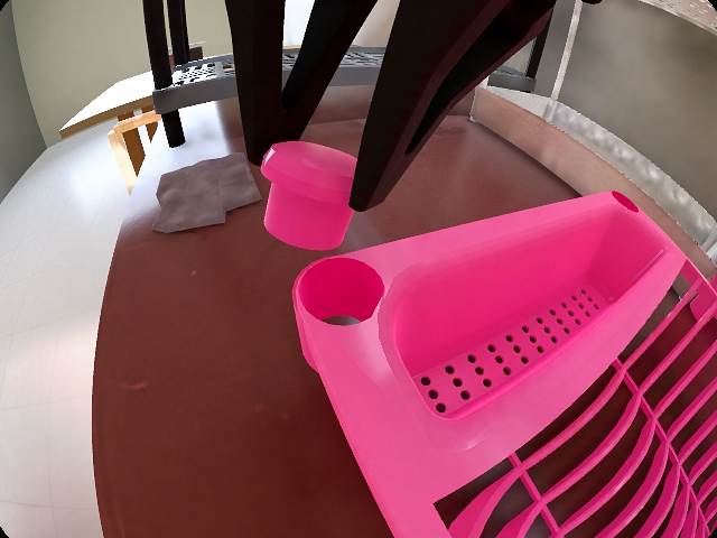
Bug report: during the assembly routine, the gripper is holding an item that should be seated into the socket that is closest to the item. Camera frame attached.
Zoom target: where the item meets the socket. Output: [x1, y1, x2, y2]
[170, 110, 480, 420]
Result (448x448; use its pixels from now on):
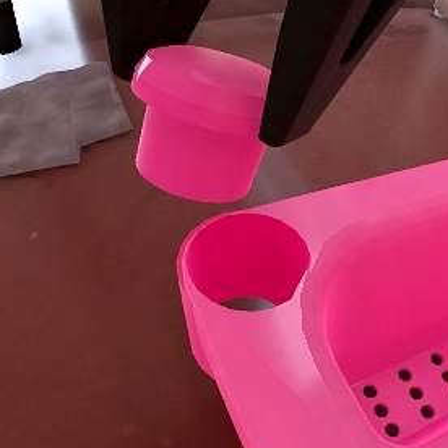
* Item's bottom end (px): x=193, y=171
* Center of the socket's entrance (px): x=248, y=258
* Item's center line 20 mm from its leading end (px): x=223, y=70
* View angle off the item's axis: 66°
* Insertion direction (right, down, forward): [-0.06, 0.68, 0.73]
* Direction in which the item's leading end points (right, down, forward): [-0.32, 0.82, 0.47]
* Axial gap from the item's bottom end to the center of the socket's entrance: 12.2 mm
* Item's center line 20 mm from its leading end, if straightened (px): x=187, y=76
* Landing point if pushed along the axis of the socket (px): x=197, y=217
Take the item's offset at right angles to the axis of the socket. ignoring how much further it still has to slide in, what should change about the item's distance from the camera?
make it closer
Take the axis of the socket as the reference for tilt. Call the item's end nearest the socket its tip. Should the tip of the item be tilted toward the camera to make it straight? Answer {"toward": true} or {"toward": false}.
{"toward": false}
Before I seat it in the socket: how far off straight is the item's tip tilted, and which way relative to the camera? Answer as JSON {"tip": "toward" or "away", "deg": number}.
{"tip": "toward", "deg": 15}
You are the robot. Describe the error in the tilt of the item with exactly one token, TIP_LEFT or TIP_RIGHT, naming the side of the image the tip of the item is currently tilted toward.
TIP_LEFT
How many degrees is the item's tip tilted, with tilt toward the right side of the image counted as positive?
-17°
